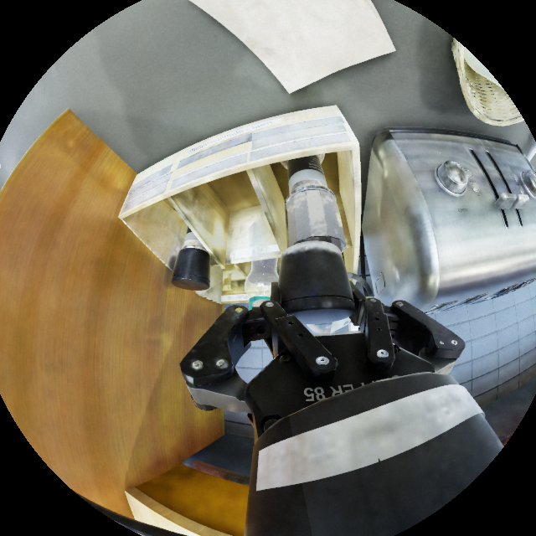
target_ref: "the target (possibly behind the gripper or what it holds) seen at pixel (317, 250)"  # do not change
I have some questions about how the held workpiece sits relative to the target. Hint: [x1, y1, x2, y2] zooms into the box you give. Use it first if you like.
[240, 210, 370, 340]
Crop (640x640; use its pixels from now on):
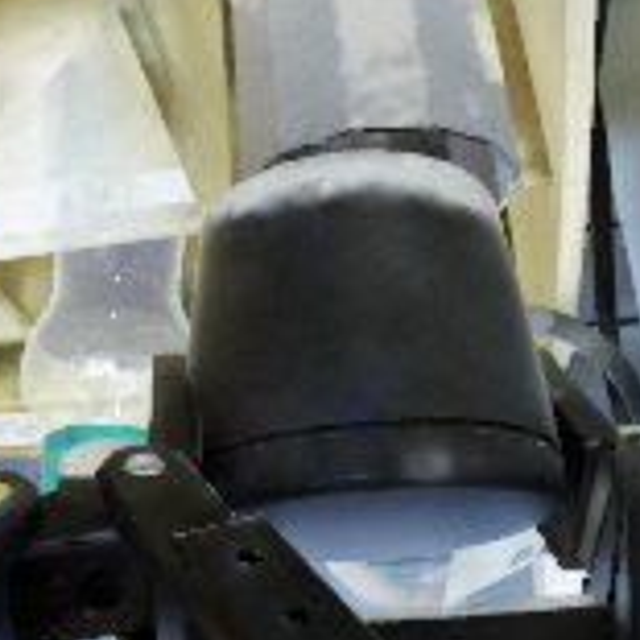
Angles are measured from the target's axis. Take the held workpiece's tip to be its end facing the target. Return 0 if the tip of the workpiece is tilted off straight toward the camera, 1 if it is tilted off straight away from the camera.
1
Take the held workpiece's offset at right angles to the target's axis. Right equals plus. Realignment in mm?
6.2 mm
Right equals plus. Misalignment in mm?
-6.2 mm
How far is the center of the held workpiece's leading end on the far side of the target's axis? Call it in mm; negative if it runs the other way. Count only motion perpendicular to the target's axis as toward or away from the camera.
-3.6
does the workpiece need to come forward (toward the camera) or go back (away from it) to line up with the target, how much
back, 3.6 mm
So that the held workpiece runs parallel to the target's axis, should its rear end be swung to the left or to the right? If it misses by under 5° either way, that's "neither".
neither
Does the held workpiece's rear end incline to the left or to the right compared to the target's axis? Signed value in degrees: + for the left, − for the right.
0.4
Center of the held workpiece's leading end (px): [348, 227]
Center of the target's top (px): [381, 196]
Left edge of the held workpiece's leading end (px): [202, 241]
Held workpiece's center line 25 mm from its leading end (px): [359, 367]
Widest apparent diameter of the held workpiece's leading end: 295 px
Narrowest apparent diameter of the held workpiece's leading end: 140 px
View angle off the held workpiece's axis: 62.5°
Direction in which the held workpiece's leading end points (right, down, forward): [0.02, -0.91, 0.42]
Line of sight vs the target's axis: 64.4°
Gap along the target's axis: 6.8 mm
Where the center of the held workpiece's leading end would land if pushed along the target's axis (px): [345, 191]
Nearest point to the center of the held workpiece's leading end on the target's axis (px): [385, 232]
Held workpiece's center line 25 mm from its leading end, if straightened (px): [361, 370]
